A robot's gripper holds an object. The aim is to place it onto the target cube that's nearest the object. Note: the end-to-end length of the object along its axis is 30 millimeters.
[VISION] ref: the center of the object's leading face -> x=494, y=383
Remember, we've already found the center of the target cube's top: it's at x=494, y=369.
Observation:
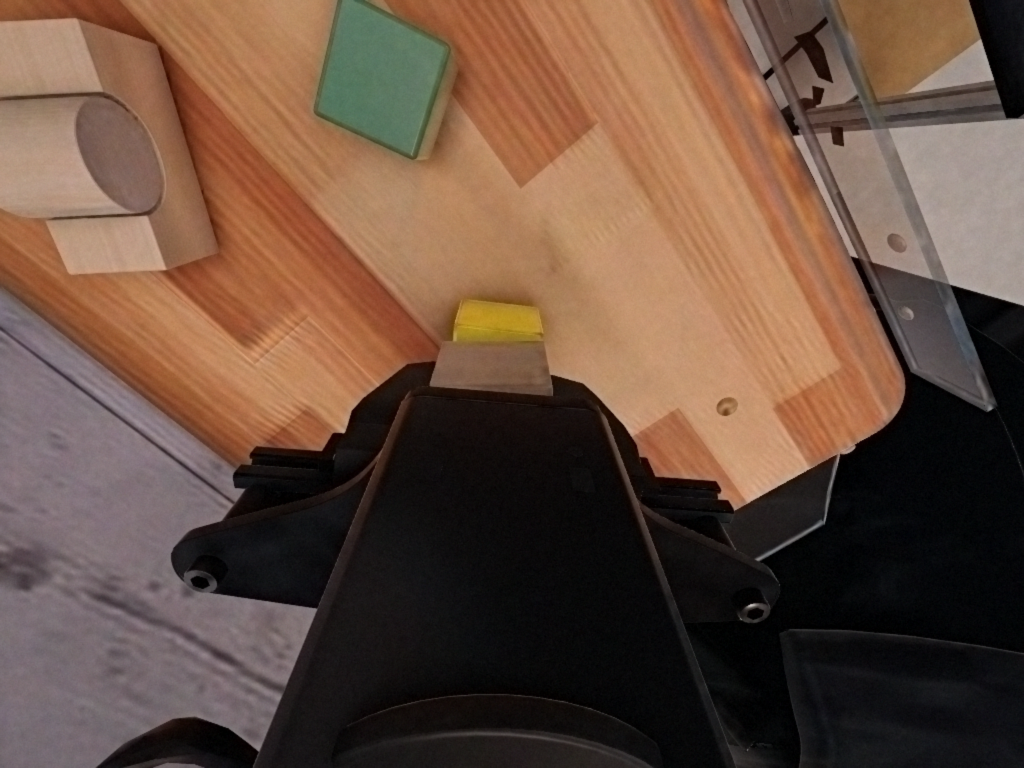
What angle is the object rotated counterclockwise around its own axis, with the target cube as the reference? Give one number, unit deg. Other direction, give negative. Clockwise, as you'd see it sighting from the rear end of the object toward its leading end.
7
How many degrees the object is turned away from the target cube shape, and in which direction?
7° counterclockwise
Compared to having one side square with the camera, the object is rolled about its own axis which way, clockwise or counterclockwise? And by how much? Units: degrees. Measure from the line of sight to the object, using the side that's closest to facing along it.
counterclockwise, 3°
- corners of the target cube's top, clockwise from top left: x=453, y=323, x=544, y=333, x=532, y=411, x=447, y=403
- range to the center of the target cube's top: 15.5 cm
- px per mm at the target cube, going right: 3.0
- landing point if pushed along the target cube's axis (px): x=494, y=368
